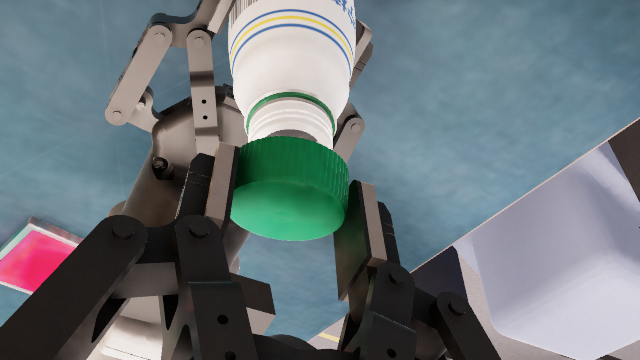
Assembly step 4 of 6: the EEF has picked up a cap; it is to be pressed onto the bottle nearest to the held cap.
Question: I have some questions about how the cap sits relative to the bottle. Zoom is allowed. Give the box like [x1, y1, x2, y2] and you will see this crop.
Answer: [150, 0, 460, 310]
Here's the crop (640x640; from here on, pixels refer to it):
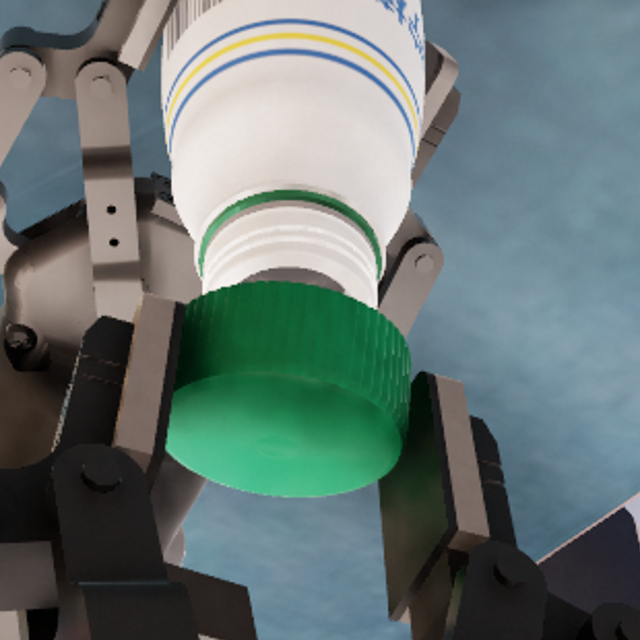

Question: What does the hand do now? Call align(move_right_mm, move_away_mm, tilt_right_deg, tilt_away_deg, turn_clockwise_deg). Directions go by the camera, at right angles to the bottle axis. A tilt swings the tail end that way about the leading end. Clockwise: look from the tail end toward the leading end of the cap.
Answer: align(0.0, 19.8, 5, -9, 0)
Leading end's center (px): (288, 356)
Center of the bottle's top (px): (289, 315)
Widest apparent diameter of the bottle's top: 171 px
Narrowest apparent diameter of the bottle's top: 120 px
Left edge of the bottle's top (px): (202, 313)
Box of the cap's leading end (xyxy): [165, 280, 411, 420]
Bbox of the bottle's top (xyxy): [203, 251, 374, 372]
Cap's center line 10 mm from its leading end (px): (282, 406)
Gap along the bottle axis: 0.029 m
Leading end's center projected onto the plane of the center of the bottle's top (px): (291, 240)
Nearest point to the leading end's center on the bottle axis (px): (287, 429)
